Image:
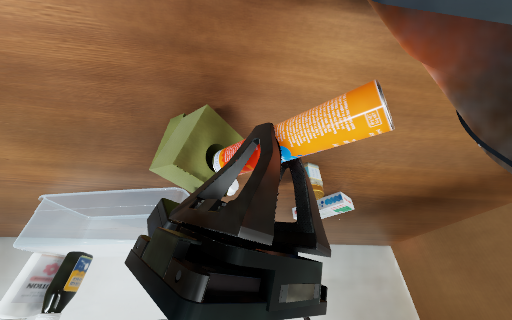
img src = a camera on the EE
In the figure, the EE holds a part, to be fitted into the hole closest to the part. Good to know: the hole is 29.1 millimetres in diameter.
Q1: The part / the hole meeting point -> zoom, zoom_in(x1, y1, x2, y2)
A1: zoom_in(200, 90, 350, 240)
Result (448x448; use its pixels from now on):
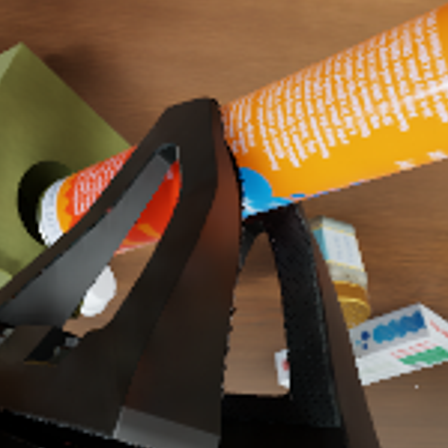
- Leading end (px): (73, 221)

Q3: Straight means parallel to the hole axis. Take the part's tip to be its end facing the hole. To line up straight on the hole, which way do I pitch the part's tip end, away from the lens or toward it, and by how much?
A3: Away from the lens, 1.5°

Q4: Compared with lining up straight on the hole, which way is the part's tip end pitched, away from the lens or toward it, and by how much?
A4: Toward the lens, 1.5°

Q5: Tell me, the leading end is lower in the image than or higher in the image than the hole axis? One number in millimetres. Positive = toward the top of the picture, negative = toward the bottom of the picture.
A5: -7

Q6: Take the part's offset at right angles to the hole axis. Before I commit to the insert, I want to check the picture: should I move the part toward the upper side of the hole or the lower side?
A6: Move it toward the upper side in the picture.
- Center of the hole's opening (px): (54, 204)

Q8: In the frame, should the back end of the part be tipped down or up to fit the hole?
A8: down

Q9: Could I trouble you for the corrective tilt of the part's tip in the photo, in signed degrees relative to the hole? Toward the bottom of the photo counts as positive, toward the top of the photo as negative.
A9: -7.3°
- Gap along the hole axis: 7 mm
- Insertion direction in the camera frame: [-0.75, 0.12, 0.65]
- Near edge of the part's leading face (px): (38, 229)
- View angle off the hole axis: 38.4°
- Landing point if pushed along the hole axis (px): (59, 224)
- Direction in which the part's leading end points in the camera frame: [-0.74, 0.25, 0.62]
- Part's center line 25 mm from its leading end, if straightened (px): (128, 212)
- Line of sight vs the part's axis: 41.8°
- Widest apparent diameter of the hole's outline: 89 px
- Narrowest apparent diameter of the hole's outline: 70 px
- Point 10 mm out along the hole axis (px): (74, 199)
